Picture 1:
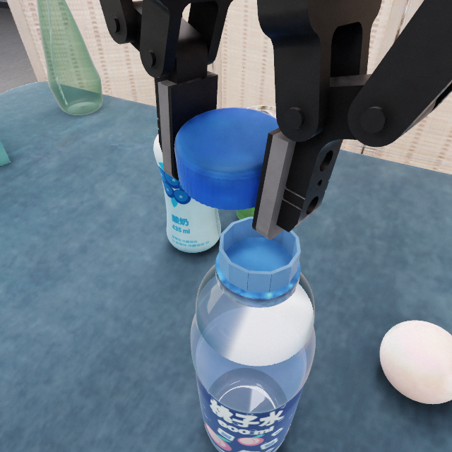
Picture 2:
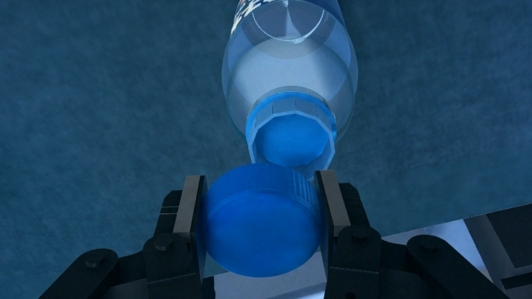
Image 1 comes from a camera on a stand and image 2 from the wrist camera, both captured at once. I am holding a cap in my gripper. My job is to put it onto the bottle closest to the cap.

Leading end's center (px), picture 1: (233, 171)
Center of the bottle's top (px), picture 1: (259, 242)
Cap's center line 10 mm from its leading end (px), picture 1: (233, 148)
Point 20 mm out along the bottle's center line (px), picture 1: (262, 205)
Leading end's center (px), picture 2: (261, 208)
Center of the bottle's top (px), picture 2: (291, 149)
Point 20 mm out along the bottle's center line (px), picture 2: (292, 177)
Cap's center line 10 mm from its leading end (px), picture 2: (262, 228)
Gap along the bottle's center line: 32.5 mm
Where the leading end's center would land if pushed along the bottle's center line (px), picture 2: (263, 159)
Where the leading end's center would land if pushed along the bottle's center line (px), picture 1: (232, 235)

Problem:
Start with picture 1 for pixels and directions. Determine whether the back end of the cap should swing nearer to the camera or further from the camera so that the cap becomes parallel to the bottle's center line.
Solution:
Further

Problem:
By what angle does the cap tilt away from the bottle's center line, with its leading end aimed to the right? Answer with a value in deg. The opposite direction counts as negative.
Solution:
1

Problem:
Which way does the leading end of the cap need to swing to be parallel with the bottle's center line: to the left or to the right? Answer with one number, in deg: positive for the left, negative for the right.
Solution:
1

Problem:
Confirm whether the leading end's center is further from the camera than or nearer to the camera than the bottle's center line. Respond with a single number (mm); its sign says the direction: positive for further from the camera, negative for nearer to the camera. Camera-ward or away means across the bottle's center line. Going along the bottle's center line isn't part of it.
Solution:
3.5

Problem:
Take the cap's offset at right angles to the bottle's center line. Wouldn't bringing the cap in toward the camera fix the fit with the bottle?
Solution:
Yes

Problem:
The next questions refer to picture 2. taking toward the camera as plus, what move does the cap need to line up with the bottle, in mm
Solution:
+4.7 mm

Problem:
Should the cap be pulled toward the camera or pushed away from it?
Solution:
pulled
